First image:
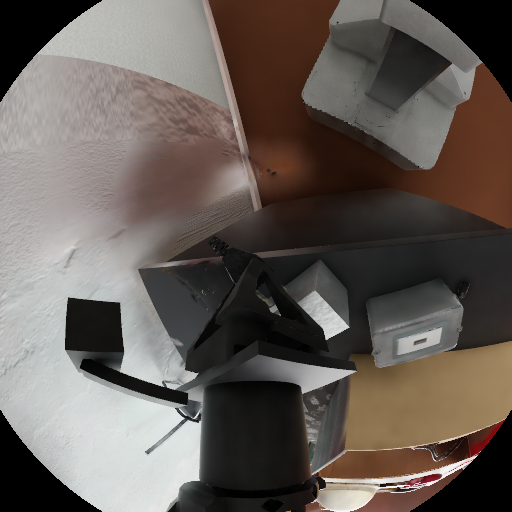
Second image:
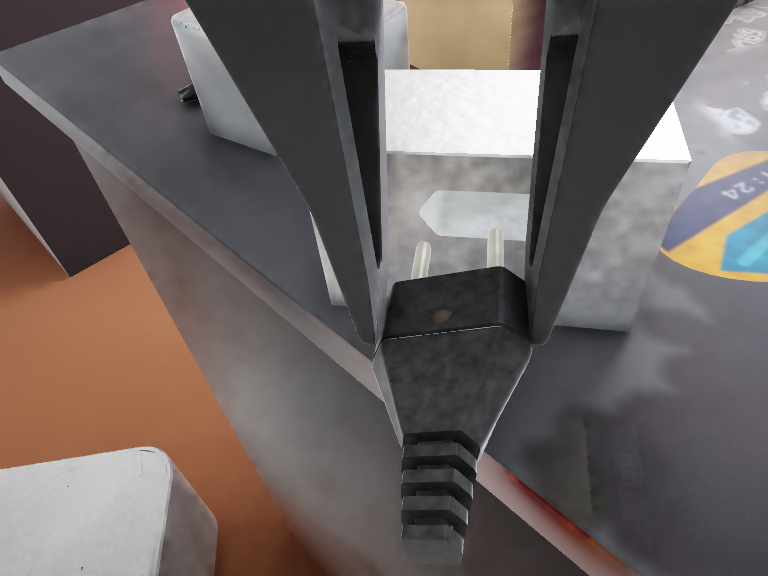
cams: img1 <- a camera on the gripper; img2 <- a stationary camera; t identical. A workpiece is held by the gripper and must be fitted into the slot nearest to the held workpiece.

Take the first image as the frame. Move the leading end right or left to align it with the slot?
Left
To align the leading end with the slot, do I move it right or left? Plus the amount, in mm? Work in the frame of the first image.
Left, 7.9 mm
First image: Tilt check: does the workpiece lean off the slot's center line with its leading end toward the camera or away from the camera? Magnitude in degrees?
Away, 1°
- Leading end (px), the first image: (279, 298)
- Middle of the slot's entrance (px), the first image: (275, 307)
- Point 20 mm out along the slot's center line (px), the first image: (260, 292)
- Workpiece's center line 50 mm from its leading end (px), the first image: (237, 262)
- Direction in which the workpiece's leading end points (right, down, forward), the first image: [0.75, 0.66, 0.05]
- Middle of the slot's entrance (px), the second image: (486, 216)
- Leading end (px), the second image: (459, 237)
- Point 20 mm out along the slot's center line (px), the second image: (480, 270)
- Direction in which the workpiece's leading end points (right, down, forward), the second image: [0.15, -0.68, 0.72]
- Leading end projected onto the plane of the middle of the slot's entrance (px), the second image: (460, 228)
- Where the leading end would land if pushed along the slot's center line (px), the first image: (281, 301)
